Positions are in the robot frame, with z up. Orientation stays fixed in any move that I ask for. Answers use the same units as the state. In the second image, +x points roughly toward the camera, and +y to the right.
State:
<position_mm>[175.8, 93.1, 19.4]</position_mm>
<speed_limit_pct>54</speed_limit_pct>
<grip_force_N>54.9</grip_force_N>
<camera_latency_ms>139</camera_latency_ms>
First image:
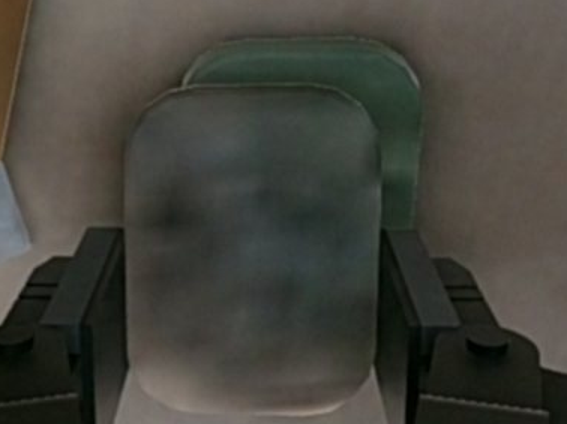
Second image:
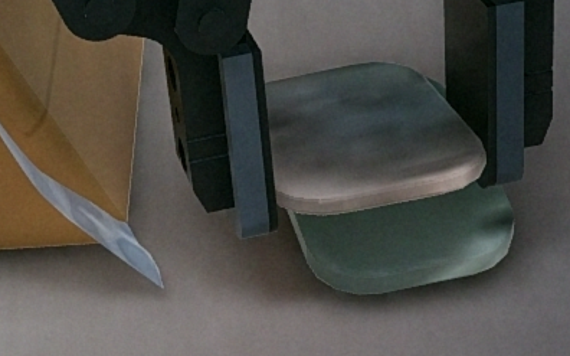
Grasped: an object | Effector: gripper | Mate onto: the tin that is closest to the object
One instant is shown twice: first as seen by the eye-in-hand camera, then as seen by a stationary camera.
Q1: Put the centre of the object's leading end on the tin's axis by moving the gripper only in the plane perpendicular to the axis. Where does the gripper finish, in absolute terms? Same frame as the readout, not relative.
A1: [171.7, 99.7, 19.4]
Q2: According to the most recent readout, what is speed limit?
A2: 54%
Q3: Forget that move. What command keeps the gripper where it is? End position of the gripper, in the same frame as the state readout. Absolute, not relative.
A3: [175.8, 93.1, 19.4]
